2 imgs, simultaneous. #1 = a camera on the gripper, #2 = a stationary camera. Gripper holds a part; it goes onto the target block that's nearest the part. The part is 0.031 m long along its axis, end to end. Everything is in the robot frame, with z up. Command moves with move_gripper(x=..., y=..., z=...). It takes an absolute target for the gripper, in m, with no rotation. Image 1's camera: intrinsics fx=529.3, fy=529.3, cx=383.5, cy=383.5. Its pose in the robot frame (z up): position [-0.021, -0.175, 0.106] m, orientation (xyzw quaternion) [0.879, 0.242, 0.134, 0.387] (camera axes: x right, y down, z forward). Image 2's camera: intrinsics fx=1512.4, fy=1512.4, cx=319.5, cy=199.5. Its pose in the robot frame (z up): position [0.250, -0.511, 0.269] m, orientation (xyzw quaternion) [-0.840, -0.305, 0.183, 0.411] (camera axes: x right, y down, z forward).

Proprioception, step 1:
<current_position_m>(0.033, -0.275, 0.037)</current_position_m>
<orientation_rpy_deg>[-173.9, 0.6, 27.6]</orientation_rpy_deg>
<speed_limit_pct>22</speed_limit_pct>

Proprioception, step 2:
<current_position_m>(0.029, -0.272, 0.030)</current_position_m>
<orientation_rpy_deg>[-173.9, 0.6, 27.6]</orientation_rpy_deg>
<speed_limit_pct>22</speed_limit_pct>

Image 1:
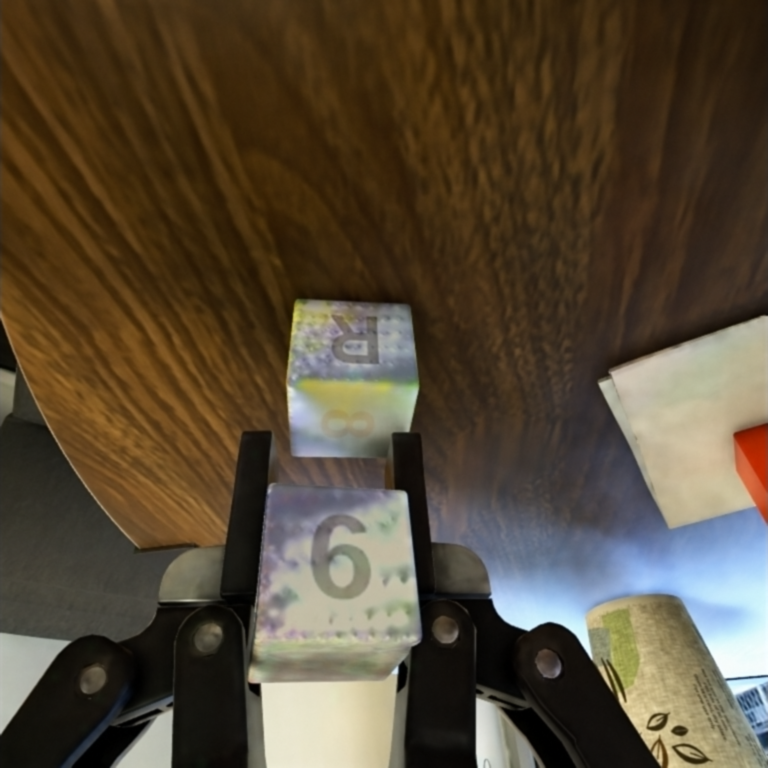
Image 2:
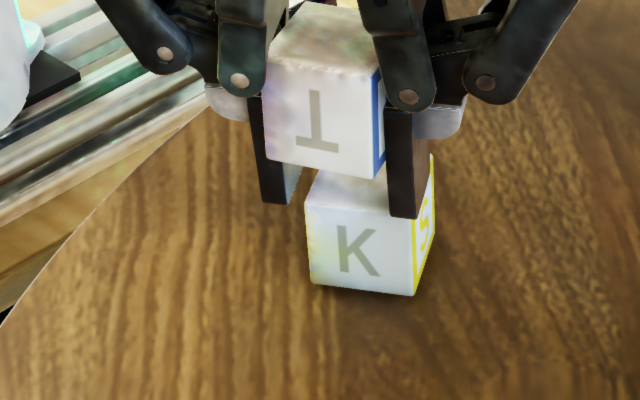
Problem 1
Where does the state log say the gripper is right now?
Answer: (0.029, -0.272, 0.030)
